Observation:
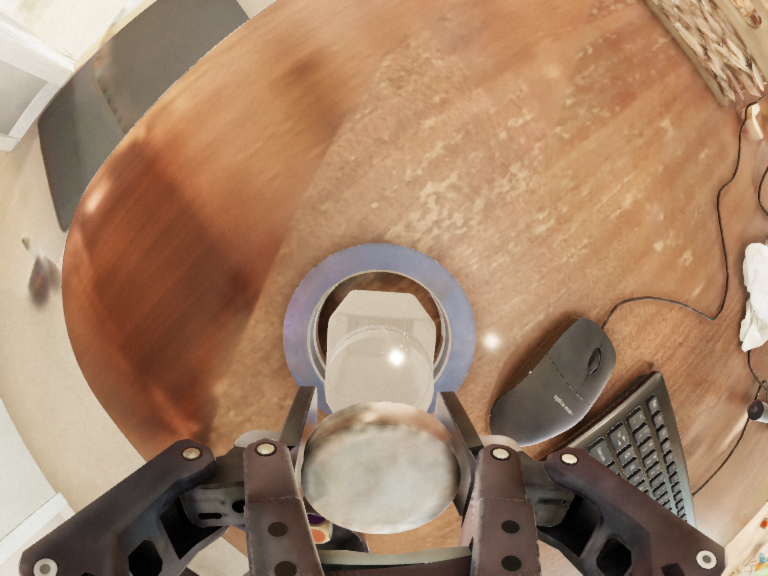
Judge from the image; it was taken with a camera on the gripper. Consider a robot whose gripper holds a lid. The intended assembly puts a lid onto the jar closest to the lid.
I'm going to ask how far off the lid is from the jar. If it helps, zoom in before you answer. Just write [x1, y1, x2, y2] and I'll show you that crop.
[190, 236, 530, 576]
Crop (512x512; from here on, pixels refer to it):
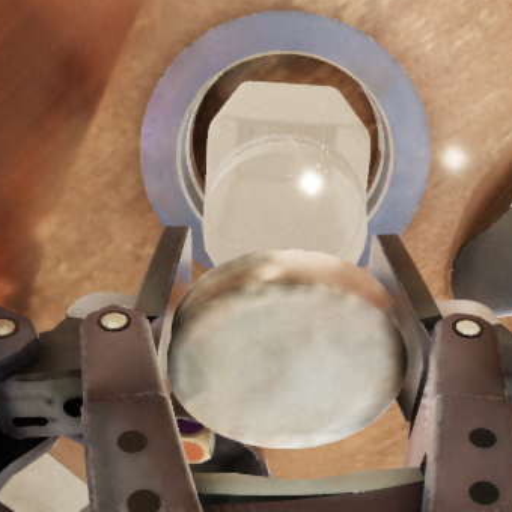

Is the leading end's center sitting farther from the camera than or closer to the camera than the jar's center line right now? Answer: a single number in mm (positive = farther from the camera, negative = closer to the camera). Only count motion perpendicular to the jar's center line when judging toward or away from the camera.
17

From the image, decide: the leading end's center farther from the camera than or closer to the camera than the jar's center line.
farther

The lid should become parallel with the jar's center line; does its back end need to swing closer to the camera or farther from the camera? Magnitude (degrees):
5.9° closer

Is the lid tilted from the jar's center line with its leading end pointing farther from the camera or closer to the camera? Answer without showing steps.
closer
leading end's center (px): [286, 343]
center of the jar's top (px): [284, 232]
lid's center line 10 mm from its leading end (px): [286, 377]
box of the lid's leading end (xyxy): [172, 247, 400, 416]
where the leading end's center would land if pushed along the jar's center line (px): [286, 297]
